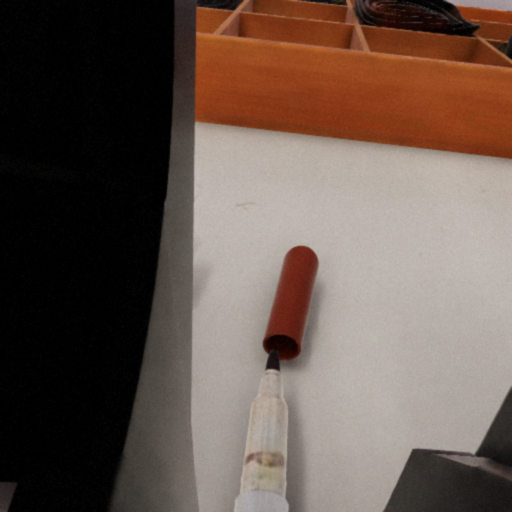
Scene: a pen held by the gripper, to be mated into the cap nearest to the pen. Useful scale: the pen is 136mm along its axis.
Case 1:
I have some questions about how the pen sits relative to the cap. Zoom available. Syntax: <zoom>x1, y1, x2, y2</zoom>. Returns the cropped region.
<zoom>100, 180, 400, 480</zoom>
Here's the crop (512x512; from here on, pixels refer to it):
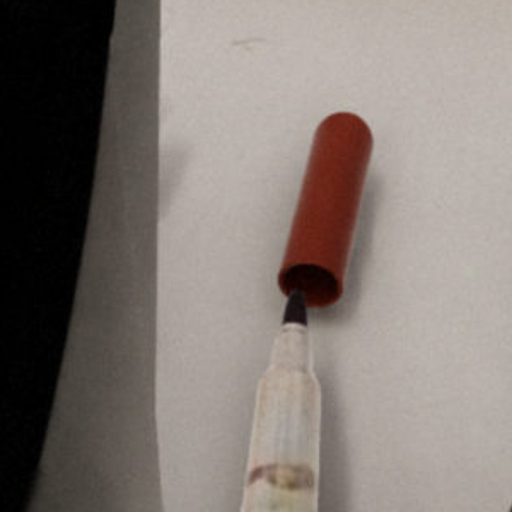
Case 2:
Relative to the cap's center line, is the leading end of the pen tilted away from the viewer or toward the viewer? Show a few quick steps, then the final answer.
If it were straight, the pen would be seen about 47° from end-on
It's seen about 50° from end-on
Its back end leans 50 - 47 = 3° away from the viewer, so its leading end points toward the viewer
=> toward
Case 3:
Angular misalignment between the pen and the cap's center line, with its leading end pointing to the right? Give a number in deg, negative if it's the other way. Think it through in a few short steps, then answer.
Leading end at [297, 291]
20 mm back along its center line: [287, 416]
If it were straight, that would be at [268, 408]
The difference has a component of 20.1 px to the right
At about 8.04 px/mm, that's 20.1 / 8.04 = 2.5 mm
Its back end leans asin(2.5 / 20) = 7° that way, so its leading end points to the left
=> -7
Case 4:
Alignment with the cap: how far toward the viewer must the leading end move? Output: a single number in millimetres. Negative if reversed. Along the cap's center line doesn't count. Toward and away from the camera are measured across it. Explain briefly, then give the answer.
Leading end at [297, 291], cap at [309, 285]
Gap along the axis ≈ 12.4 mm
Pushed straight in, it lands at [311, 233]
Its miss has a component of 50.6 px toward the viewer
Scale that way ≈ 4.47 px/mm
Offset = 50.6 / 4.47 = 11.3 mm
=> -11.3
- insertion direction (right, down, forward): [0.21, -0.57, 0.79]
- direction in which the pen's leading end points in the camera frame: [0.09, -0.63, 0.77]
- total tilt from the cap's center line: 8°
